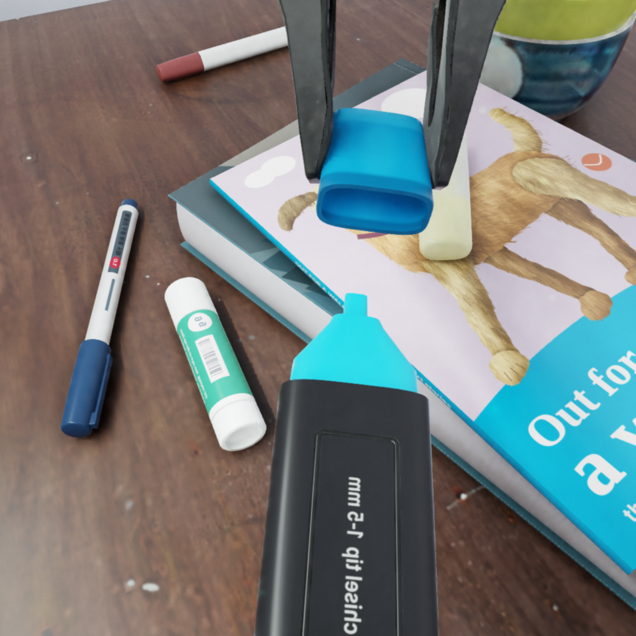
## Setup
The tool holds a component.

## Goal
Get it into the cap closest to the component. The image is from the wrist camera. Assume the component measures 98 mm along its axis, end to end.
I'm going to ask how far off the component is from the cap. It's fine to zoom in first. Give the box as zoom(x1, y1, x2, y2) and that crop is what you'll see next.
zoom(220, 150, 510, 440)
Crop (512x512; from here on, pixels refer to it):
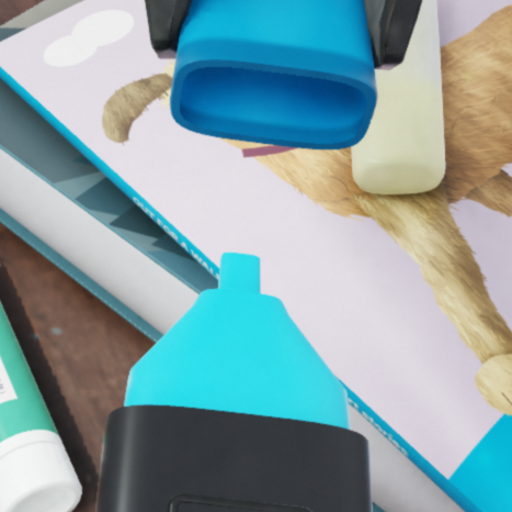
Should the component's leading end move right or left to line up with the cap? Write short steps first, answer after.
Leading end at [240, 253], cap at [272, 106]
Gap along the axis ≈ 25.5 mm
Pushed straight in, it lands at [246, 108]
Its miss has a component of 26.1 px left
Scale that way ≈ 7.58 px/mm
Offset = 26.1 / 7.58 = 3.4 mm
So: Right
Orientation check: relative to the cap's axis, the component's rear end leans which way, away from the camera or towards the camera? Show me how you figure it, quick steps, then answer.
Leading end at [240, 253]
30 mm back along its center line: [232, 486]
If it were straight, that would be at [231, 480]
The difference has a component of 5.8 px away from the camera
At about 4.87 px/mm, that's 5.8 / 4.87 = 1.2 mm
Its rear end leans asin(1.2 / 30) = 2° that way, so its leading end points towards the camera
So: Away
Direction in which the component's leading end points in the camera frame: [0.06, -0.80, 0.59]
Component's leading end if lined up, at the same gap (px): [269, 252]
